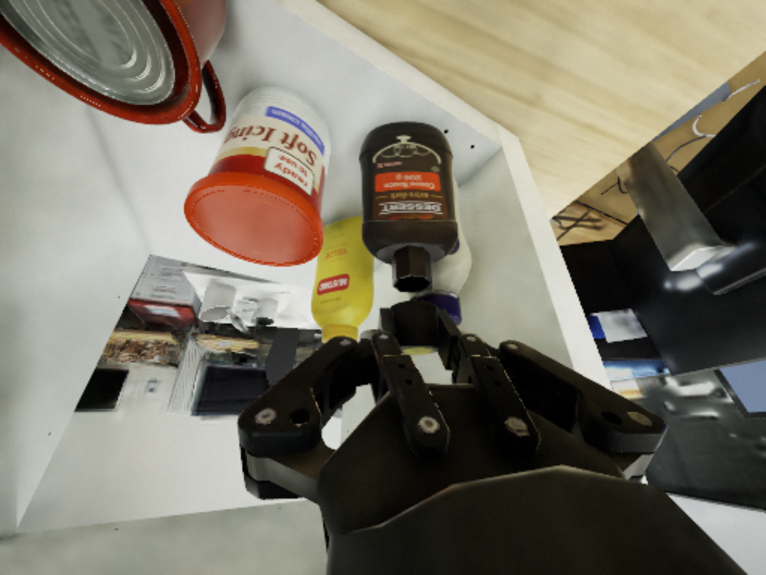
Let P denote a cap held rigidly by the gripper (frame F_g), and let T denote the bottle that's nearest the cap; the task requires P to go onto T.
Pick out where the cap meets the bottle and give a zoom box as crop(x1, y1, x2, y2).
crop(330, 230, 480, 380)
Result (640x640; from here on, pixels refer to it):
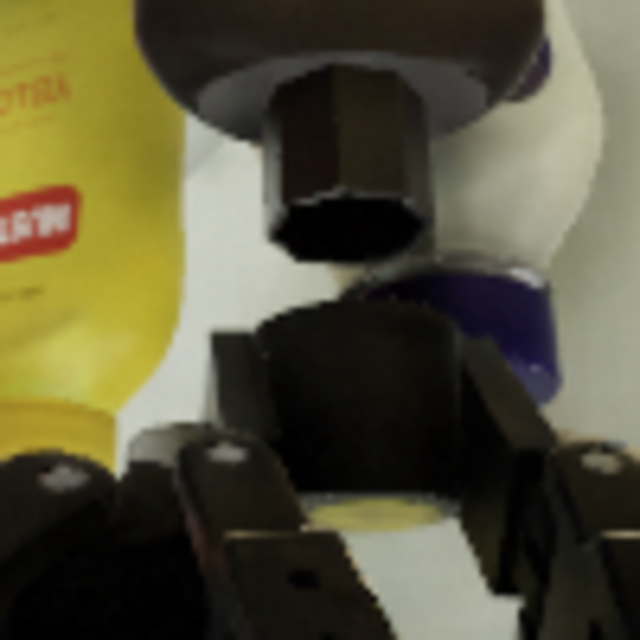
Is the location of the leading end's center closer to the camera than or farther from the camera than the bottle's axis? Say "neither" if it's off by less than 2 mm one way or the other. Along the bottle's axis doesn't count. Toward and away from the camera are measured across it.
farther
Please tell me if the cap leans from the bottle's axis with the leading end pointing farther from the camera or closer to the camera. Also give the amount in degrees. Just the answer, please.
closer, 1°
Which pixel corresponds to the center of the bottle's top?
(349, 230)
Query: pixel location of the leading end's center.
(352, 339)
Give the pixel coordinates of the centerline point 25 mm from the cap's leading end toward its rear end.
(360, 505)
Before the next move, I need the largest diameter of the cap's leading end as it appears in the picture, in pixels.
214 px
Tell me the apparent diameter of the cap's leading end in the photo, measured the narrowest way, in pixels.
78 px
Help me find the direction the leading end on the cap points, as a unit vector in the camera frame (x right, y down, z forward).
[0.00, -0.90, 0.44]
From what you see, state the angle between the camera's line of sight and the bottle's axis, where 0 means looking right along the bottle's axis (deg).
62°
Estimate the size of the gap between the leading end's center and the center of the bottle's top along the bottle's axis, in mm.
16.6 mm
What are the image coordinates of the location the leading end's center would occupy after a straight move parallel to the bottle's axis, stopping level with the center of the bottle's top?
(347, 241)
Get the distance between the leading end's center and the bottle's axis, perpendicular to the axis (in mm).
3.6 mm
